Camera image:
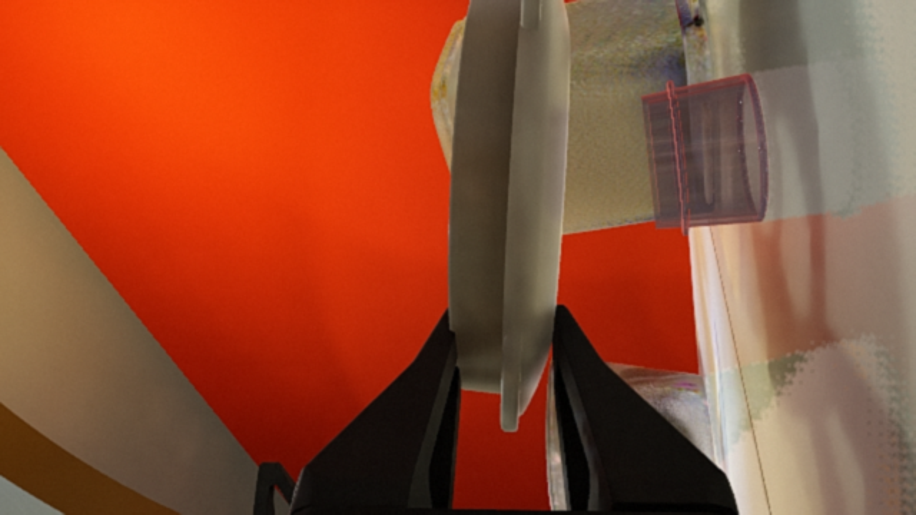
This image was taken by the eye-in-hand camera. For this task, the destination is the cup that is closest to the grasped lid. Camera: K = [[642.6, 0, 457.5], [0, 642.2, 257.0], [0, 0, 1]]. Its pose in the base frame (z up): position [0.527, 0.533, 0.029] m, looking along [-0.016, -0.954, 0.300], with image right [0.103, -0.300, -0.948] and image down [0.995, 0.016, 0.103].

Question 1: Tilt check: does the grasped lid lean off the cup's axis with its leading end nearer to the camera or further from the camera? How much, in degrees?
Further, 10 degrees
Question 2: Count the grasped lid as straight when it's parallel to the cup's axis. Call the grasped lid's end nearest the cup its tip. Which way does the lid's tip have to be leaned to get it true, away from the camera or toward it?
Toward
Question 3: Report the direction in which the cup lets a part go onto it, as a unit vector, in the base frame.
[0.00, 0.00, -1.00]
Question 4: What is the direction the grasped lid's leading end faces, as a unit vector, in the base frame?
[0.16, -0.19, -0.97]
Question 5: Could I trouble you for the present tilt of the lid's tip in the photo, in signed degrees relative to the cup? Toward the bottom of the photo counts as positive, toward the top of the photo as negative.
+10°
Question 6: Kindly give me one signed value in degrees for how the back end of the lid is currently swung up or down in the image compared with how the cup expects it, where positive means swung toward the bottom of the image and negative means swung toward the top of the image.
-10°
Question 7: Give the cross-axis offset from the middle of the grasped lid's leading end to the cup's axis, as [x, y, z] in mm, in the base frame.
[-5.8, -0.8, 0.0]
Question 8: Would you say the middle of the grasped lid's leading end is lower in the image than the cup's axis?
Yes
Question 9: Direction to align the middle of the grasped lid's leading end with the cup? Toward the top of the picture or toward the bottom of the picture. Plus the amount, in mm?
Up, 5.6 mm
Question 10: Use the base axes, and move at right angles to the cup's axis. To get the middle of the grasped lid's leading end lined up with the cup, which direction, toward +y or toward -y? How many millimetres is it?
Can't tell exactly from this view: probably between 11.0 mm -y and 4.0 mm +y. I'd look again from closer, or from another side.
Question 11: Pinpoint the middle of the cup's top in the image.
(648, 163)
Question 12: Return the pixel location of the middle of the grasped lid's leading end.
(557, 194)
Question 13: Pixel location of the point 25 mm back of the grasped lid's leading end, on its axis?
(478, 190)
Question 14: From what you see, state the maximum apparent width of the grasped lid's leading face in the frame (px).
360 px
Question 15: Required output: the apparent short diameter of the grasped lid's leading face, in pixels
13 px
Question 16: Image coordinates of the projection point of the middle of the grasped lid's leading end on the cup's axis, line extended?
(556, 176)
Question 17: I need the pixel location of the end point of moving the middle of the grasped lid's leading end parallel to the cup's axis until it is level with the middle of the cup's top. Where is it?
(650, 182)
